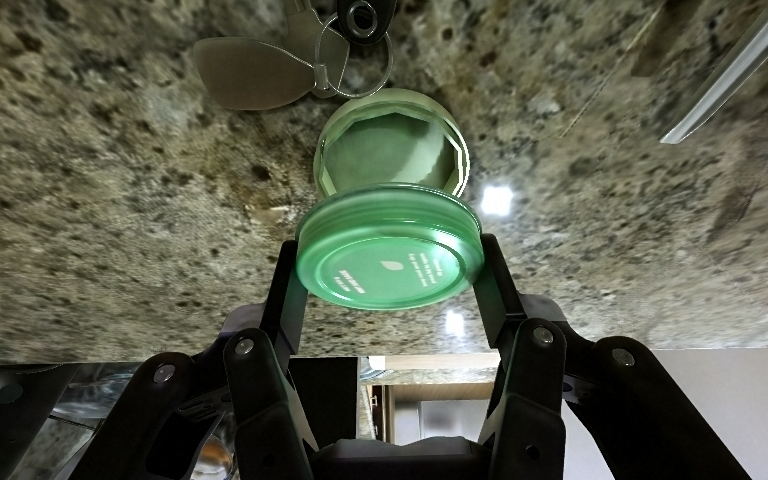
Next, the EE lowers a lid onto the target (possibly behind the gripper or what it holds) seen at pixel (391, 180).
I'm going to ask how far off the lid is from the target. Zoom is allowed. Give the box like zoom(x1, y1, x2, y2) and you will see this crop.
zoom(180, 60, 510, 390)
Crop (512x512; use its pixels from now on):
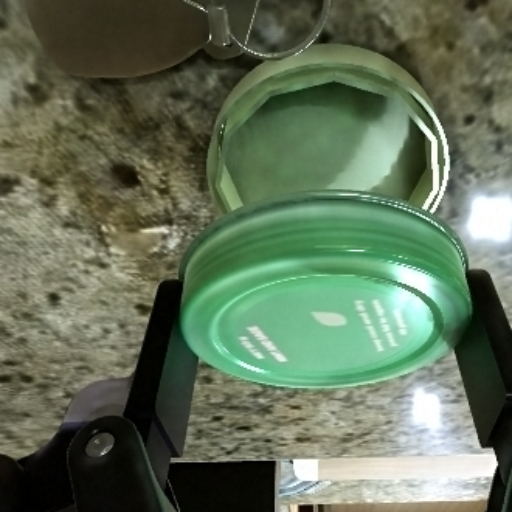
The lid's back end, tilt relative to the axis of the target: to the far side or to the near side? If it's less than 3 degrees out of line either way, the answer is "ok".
far side
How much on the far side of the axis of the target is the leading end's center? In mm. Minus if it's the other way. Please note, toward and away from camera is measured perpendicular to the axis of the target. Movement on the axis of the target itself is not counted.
+11.4
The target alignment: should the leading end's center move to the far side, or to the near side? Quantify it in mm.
11.4 mm to the near side
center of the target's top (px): (328, 187)
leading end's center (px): (323, 288)
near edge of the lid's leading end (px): (316, 187)
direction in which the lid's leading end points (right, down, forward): [-0.03, -0.83, 0.56]
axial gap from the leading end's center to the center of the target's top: 27.7 mm
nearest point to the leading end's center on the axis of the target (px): (332, 256)
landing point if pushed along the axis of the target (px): (320, 218)
